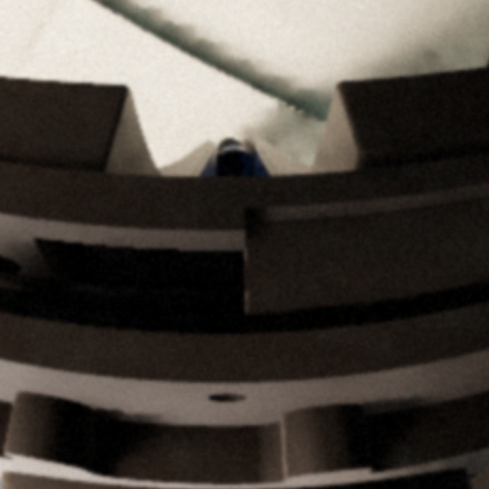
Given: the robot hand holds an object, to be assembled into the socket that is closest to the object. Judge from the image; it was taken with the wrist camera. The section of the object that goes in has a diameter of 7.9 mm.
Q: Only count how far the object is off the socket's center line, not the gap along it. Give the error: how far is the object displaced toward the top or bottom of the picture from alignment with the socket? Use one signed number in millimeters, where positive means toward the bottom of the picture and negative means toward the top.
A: +1 mm
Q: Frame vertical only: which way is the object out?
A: Toward the bottom
